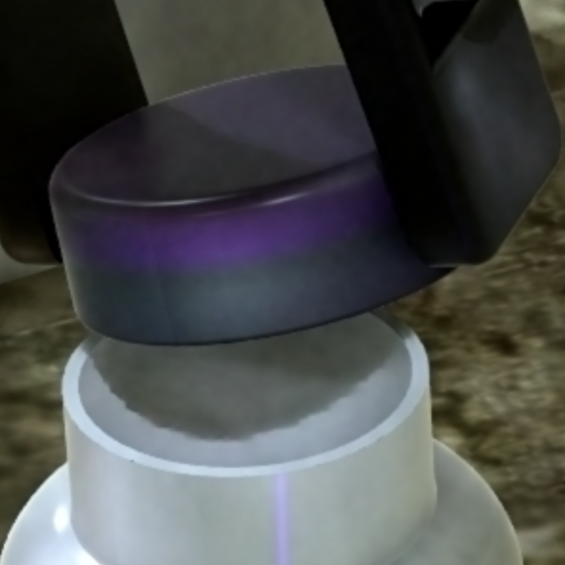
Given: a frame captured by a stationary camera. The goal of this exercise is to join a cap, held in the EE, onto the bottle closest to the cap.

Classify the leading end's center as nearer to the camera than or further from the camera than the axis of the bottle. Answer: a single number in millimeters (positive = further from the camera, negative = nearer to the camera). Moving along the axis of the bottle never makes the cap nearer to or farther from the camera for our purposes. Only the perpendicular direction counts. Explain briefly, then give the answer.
Leading end at (283, 269), bottle at (245, 376)
Gap along the axis ≈ 5.8 mm
Pushed straight on, it lands at (286, 323)
Its miss has a component of 50.7 px further from the camera
Scale that way ≈ 5.67 px/mm
Offset = 50.7 / 5.67 = 8.9 mm
Final answer: 8.9
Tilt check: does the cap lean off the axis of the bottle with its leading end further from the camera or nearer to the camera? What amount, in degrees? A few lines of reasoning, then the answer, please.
If it were straight, the cap would be seen about 59° from end-on
It's seen about 72° from end-on
Its top leans 72 - 59 = 13° further from the camera, so its leading end points nearer to the camera
Final answer: Nearer, 13 degrees
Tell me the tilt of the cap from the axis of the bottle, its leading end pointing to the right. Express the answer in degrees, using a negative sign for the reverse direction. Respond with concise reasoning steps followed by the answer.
Leading end at (283, 269)
10 mm back along its center line: (260, 169)
If it were straight, that would be at (277, 177)
The difference has a component of 15.9 px to the left
At about 10.82 px/mm, that's 15.9 / 10.82 = 1.5 mm
Its top leans asin(1.5 / 10) = 9° that way, so its leading end points to the right
Final answer: 9
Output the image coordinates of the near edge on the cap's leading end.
(280, 338)
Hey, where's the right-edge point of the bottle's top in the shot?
(430, 364)
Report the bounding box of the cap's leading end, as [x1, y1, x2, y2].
[76, 193, 491, 349]
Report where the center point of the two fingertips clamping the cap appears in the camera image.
(294, 221)
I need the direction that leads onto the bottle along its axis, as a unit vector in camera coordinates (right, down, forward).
[0.07, 0.84, 0.54]
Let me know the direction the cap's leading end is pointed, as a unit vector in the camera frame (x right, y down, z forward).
[0.21, 0.92, 0.32]
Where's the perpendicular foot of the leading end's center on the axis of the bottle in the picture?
(241, 322)
